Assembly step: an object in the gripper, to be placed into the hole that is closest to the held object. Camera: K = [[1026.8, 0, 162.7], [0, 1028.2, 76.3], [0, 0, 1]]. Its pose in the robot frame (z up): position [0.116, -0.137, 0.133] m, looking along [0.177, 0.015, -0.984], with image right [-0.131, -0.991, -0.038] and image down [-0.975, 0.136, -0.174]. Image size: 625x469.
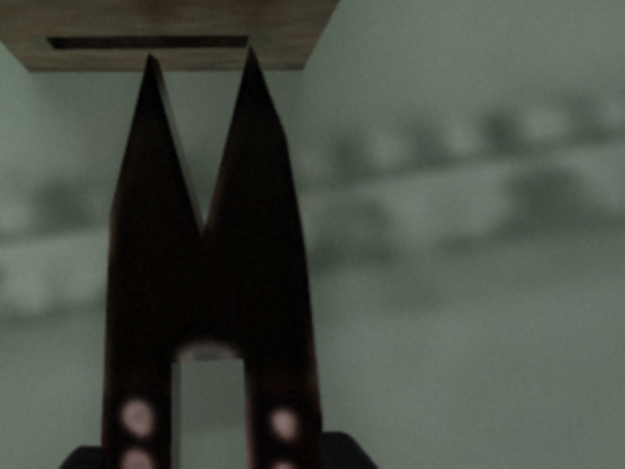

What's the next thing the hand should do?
Twist the object 8 degrees clockwise, as seen from its rear end. Shift the object 6.2 mm to the left and 2.8 mm away from the viewer. Then slide it straight in.
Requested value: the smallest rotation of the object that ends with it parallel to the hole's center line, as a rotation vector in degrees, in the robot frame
[0, 1, 0]
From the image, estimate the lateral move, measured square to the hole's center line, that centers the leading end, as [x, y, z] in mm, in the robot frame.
[0.8, 6.2, -2.7]
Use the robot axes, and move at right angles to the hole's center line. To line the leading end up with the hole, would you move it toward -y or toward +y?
+y
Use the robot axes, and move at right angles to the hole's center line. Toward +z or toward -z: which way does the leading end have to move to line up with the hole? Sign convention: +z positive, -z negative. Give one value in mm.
-2.7
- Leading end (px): (203, 51)
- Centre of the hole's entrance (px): (148, 42)
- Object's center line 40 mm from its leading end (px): (210, 426)
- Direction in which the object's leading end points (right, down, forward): [-0.01, -0.99, 0.15]
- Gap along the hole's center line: 1.6 mm
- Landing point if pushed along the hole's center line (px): (203, 37)
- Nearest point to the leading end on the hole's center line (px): (148, 56)
